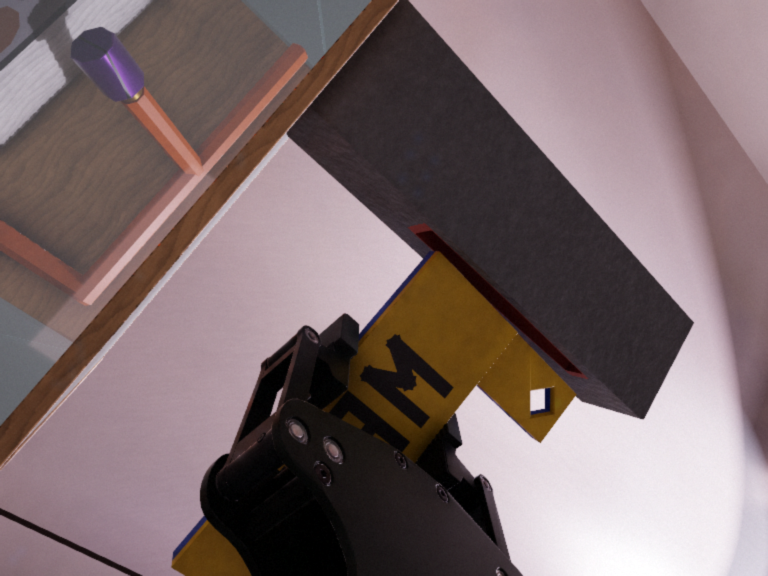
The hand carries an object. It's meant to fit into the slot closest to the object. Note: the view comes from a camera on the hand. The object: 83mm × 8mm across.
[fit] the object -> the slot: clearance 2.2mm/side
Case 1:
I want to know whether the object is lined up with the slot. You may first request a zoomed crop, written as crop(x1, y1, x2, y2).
crop(220, 150, 630, 560)
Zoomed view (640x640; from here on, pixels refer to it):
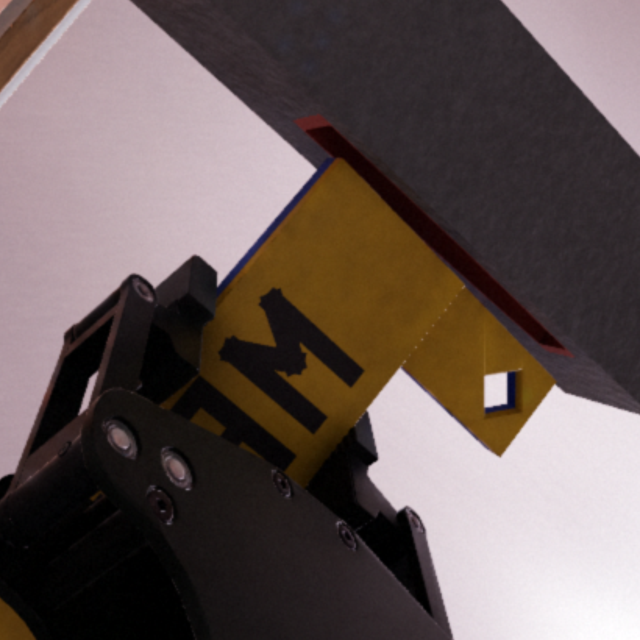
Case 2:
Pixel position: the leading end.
(449, 275)
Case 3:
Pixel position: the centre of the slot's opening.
(443, 245)
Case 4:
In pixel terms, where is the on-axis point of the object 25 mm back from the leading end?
(384, 357)
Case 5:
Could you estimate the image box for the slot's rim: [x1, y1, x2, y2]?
[305, 126, 563, 347]
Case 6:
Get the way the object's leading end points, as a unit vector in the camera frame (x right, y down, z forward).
[0.64, -0.75, 0.15]
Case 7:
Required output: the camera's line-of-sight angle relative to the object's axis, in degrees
76
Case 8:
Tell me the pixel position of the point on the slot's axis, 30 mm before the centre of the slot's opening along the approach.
(377, 349)
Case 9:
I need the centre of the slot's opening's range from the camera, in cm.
19.1 cm
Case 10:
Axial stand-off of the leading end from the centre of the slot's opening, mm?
5.6 mm
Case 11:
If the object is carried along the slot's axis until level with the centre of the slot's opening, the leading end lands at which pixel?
(461, 256)
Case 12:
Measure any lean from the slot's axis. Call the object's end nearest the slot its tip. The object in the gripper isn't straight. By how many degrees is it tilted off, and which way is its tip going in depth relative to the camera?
3°, tip toward the camera
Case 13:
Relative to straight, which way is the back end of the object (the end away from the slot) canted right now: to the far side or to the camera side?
Far side
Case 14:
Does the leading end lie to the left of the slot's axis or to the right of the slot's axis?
right
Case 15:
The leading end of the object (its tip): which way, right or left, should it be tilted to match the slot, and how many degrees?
Left, 6°
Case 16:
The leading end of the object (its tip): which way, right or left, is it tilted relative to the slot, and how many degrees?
Right, 6°
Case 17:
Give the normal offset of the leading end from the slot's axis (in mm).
4.9
